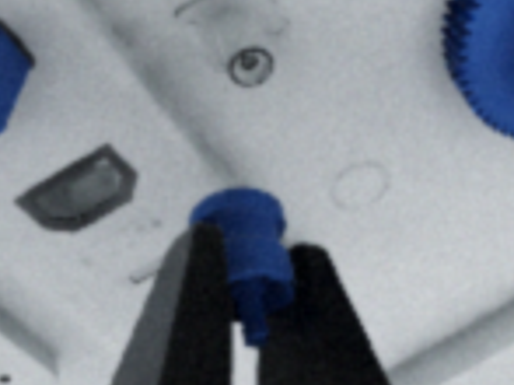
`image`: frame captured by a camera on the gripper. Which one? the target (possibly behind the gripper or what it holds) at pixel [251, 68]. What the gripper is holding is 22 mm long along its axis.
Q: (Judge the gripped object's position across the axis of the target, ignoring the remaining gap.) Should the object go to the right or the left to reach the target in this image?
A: The right
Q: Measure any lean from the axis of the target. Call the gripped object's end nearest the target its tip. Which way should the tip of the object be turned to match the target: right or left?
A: Left
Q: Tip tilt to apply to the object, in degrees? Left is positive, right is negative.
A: +7°
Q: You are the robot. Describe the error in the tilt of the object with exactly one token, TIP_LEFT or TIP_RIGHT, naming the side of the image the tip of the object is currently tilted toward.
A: TIP_RIGHT
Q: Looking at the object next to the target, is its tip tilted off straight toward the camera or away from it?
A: Its tip is tilted off toward the camera.
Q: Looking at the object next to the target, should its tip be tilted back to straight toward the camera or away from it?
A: Its tip should be tilted back away from the camera.
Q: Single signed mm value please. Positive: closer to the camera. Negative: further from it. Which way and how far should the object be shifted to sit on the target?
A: 1.5
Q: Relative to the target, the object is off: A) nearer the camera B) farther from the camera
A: B
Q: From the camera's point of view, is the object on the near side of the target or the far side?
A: The far side.
